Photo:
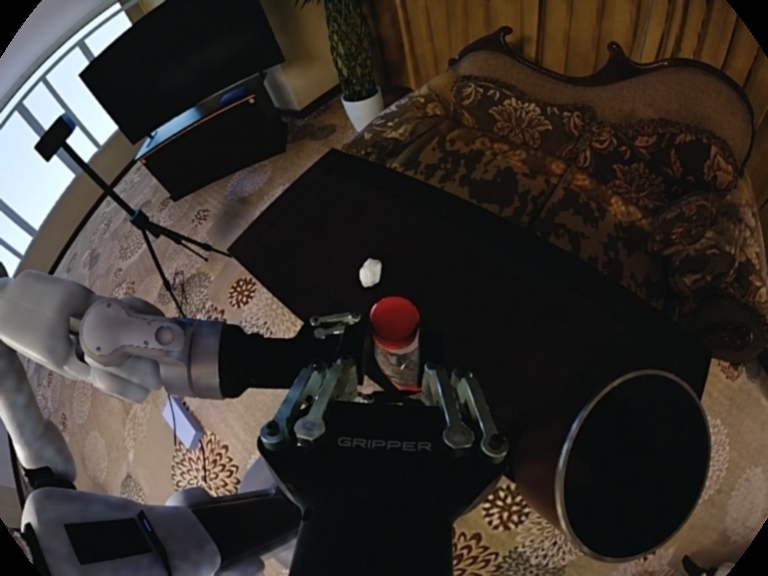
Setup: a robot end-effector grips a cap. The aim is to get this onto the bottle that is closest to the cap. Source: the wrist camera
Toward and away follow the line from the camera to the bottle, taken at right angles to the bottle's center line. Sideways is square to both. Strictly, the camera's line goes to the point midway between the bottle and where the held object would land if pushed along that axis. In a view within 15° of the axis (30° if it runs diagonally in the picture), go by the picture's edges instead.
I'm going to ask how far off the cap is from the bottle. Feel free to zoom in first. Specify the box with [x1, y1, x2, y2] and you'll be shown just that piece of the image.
[320, 290, 440, 410]
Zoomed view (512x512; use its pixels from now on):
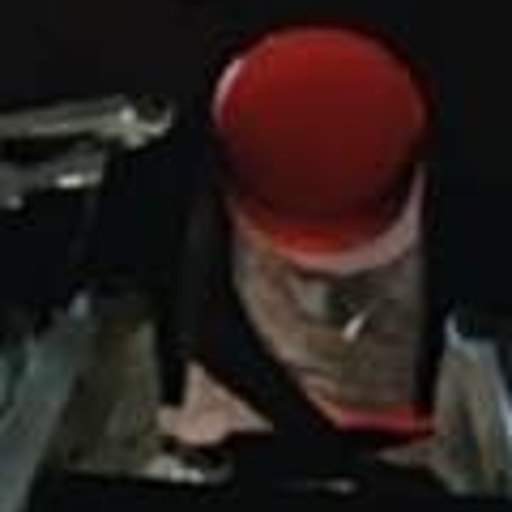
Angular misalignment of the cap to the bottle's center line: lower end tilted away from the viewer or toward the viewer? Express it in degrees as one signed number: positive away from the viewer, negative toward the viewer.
5
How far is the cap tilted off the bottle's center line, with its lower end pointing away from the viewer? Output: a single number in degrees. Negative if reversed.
5
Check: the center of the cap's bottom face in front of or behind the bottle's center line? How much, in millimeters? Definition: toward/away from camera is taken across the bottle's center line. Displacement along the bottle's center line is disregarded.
6.8 mm in front
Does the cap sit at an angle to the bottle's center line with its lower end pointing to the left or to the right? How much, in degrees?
9 degrees left
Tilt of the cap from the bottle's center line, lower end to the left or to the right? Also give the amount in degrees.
9 degrees left
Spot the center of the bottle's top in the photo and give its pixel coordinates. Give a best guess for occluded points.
[343, 180]
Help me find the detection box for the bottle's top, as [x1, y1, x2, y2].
[254, 96, 435, 269]
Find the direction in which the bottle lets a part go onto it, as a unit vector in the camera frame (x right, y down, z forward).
[0.20, 0.45, 0.87]
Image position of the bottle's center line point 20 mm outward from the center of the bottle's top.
[325, 141]
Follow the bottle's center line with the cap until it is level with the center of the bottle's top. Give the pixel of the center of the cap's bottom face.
[346, 220]
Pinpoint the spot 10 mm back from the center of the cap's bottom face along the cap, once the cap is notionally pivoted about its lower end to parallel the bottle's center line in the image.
[304, 137]
